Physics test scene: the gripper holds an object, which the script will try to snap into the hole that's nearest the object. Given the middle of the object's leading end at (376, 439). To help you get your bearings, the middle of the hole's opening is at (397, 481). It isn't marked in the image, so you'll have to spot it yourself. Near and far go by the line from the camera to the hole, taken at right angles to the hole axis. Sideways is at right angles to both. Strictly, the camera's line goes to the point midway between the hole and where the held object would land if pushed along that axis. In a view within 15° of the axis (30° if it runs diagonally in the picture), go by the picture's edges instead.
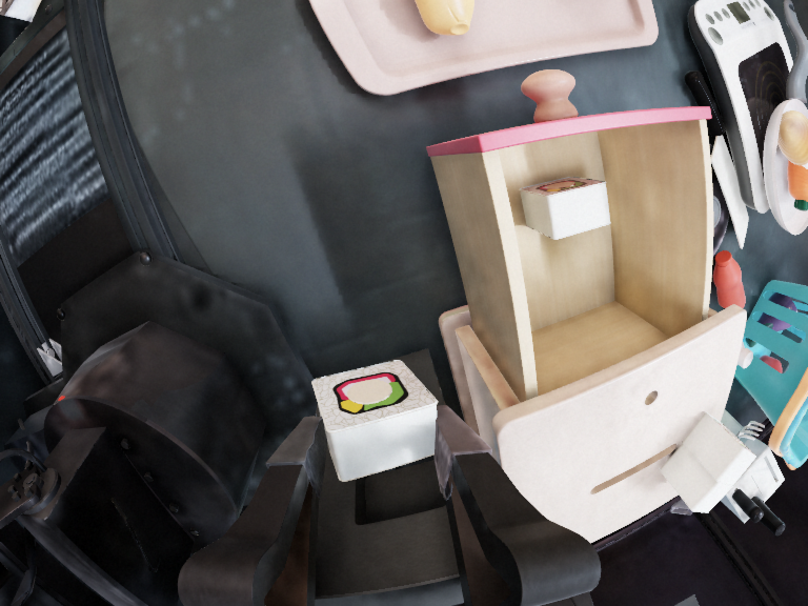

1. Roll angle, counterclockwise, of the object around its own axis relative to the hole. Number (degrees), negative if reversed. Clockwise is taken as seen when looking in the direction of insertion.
17
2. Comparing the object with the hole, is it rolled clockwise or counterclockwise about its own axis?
Counterclockwise
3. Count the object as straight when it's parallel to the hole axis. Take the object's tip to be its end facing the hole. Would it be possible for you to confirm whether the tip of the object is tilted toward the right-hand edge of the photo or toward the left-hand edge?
It is tilted toward the left-hand edge.
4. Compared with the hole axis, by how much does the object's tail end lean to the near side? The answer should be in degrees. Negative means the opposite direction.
-2
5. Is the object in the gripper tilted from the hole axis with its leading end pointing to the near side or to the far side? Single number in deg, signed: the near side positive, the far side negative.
2
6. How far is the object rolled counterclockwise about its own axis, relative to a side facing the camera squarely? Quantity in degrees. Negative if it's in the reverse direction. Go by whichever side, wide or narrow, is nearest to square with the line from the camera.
12
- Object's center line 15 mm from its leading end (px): (371, 407)
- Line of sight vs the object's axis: 51°
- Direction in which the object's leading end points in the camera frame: [0.08, 0.95, 0.30]
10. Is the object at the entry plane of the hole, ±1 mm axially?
No
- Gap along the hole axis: 27.4 mm
